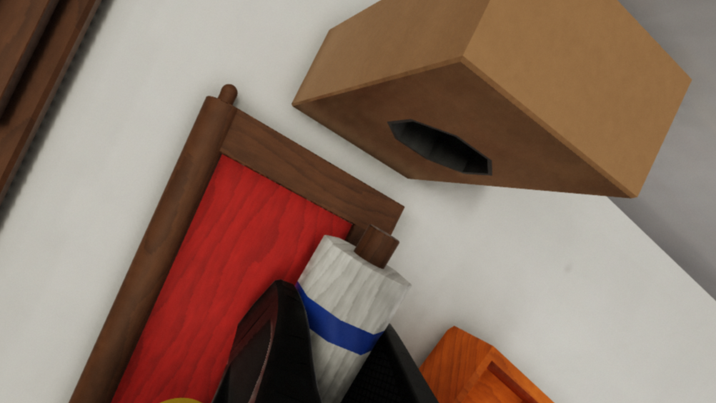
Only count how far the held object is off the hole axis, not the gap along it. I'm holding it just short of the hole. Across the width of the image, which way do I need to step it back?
To the right.
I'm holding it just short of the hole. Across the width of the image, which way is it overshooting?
To the left.
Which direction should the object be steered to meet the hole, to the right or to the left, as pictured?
It should be steered to the right.
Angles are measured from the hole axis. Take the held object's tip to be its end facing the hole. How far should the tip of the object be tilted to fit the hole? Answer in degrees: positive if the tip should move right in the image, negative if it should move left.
-4.7°
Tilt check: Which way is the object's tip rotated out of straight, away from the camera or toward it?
The tip is rotated 8.9° toward the camera.
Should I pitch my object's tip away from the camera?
Yes.
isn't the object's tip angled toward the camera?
yes
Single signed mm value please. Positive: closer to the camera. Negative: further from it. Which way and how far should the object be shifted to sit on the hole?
-3.7
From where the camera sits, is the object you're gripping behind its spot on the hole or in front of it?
In front
